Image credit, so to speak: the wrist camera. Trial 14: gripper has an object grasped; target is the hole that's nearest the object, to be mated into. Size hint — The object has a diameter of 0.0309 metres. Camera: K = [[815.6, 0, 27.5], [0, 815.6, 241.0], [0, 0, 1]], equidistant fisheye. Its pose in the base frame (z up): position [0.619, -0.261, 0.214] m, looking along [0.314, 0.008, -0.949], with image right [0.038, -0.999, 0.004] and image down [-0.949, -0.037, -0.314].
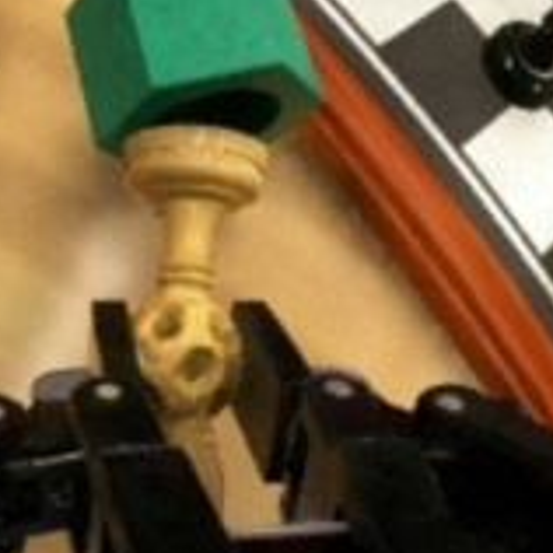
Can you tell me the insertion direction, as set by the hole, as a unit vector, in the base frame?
[0.98, 0.21, 0.00]
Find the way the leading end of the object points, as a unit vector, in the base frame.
[0.99, -0.07, 0.11]
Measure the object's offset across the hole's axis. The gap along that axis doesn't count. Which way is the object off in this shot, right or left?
It's off to the left.
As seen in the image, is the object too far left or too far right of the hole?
Too far left
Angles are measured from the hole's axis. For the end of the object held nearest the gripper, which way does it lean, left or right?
left
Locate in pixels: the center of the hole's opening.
[213, 124]
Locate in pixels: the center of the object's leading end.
[195, 150]
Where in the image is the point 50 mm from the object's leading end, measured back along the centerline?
[179, 385]
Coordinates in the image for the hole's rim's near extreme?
[205, 94]
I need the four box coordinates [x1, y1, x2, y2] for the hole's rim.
[143, 89, 281, 156]
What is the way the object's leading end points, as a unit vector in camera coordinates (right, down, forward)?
[0.11, -0.97, 0.20]
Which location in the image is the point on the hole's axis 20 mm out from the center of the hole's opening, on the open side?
[236, 209]
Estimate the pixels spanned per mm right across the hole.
4.6
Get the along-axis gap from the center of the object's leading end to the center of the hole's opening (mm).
5 mm
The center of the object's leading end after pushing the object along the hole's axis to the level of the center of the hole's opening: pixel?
[189, 129]
